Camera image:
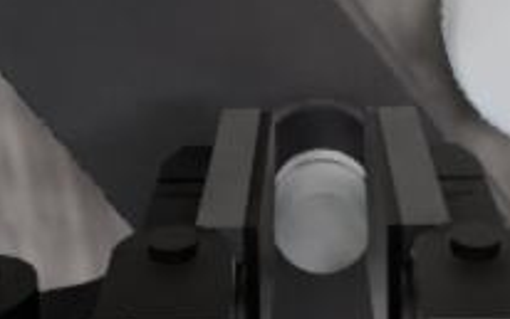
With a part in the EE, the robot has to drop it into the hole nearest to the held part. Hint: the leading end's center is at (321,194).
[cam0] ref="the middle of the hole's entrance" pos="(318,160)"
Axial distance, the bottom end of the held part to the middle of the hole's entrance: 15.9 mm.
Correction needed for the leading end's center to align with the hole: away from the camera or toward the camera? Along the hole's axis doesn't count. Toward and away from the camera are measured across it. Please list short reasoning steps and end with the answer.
Leading end at (321,194), hole at (318,160)
Gap along the axis ≈ 15.9 mm
Pushed straight in, it lands at (321,144)
Its miss has a component of 16.6 px toward the camera
Scale that way ≈ 5.99 px/mm
Offset = 16.6 / 5.99 = 2.8 mm
Final answer: Away
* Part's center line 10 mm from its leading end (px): (321,232)
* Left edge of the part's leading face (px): (271,194)
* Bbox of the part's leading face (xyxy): [271, 149, 372, 239]
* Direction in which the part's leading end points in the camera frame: [0.02, -0.22, 0.97]
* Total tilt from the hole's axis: 1°
